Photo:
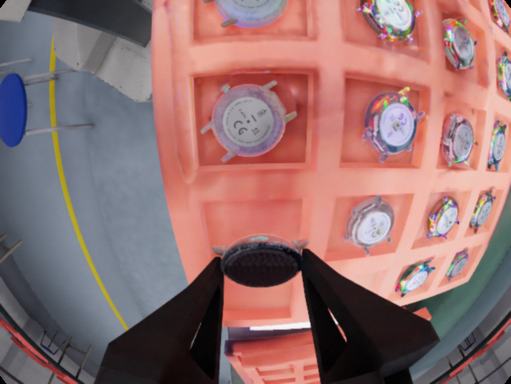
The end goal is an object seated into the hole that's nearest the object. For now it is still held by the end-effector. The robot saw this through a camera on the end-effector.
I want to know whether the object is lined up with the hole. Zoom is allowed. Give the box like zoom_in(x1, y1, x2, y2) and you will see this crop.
zoom_in(150, 110, 370, 330)
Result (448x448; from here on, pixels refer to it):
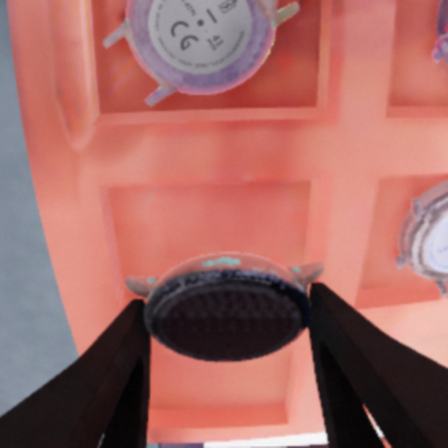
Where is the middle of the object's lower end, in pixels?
(226, 293)
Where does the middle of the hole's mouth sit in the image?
(211, 257)
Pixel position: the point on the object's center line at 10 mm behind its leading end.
(227, 324)
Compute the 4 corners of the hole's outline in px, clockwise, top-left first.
(96, 183), (321, 177), (306, 314), (120, 319)
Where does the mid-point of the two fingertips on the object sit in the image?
(227, 310)
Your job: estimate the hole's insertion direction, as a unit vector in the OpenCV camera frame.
[-0.01, -0.40, 0.92]
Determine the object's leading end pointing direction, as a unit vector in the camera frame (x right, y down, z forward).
[-0.01, -0.60, 0.80]
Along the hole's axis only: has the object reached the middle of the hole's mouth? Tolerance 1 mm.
No
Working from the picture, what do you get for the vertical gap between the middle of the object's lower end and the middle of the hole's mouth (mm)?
27 mm
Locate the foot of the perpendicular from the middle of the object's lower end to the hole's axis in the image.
(211, 312)
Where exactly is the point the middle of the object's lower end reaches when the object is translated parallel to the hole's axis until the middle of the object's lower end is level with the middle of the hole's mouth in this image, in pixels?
(224, 239)
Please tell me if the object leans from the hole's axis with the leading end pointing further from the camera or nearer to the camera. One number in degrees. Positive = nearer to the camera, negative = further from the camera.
13.6
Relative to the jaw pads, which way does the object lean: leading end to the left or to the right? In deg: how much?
Right, 1.4°
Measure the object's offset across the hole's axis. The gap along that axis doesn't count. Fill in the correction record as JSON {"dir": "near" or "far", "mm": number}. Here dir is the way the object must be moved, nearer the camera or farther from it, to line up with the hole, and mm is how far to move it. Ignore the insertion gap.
{"dir": "far", "mm": 7}
